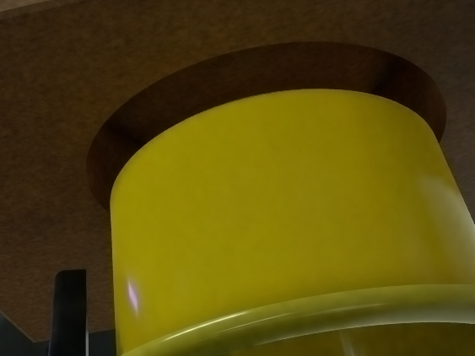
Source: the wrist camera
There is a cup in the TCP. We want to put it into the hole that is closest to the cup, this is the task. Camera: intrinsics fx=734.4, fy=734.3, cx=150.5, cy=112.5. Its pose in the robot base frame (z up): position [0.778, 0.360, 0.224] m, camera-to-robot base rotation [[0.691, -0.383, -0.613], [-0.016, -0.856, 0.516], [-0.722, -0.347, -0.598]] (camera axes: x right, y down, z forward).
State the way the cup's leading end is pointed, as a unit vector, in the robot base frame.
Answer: [-0.12, 0.99, 0.01]

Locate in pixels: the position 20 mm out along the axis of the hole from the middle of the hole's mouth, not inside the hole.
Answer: (282, 244)

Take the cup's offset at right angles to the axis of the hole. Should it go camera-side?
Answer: Yes.

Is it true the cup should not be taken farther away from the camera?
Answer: Yes

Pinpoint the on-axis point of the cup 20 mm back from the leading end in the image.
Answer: (288, 264)

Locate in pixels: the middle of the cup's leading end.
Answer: (269, 179)

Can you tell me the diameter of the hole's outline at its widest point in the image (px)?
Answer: 366

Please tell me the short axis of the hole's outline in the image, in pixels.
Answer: 189

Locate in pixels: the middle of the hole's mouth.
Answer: (264, 160)

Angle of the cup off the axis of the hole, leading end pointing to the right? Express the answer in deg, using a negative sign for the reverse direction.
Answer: 0

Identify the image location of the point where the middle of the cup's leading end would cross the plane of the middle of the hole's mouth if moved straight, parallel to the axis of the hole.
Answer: (267, 168)

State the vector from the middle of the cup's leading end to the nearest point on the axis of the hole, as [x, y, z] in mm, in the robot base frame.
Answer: [1.7, 0.2, 3.1]

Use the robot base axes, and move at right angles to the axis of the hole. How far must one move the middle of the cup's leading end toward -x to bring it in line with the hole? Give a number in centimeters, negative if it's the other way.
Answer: -0.2

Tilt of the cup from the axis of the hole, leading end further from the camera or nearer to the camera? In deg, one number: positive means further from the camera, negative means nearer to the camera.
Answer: -1

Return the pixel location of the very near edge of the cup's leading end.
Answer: (249, 90)

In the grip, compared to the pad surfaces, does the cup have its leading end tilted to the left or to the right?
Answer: left

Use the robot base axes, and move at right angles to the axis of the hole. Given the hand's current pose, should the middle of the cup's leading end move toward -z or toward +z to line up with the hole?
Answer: +z

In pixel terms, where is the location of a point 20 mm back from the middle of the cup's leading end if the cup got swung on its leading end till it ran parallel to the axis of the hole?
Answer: (288, 264)

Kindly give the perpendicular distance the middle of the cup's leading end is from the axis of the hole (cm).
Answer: 0.4
